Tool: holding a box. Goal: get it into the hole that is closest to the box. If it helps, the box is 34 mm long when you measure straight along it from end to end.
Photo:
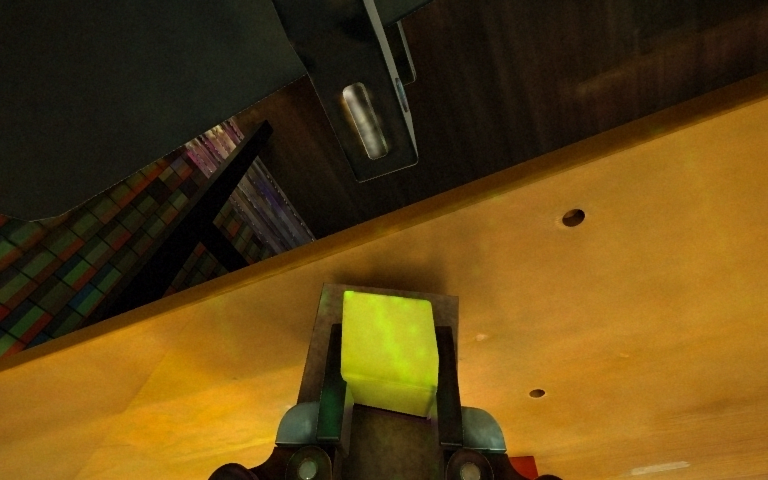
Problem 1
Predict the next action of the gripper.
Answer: Tilt the box's back end 4° toward the bottom of the picture, pivoting on its leading end. Move the box 0.0006 m right. Then push it straight in.
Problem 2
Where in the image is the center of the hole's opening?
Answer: (389, 371)
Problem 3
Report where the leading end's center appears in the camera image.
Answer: (388, 371)
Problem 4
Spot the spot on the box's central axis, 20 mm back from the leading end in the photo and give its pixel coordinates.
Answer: (387, 352)
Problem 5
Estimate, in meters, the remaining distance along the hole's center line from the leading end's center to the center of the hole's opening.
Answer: Unclear from nearly end-on: roughly 0.0000 to 0.0080 m. A side view would settle it.
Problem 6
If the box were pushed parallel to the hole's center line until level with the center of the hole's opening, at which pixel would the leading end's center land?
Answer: (388, 372)
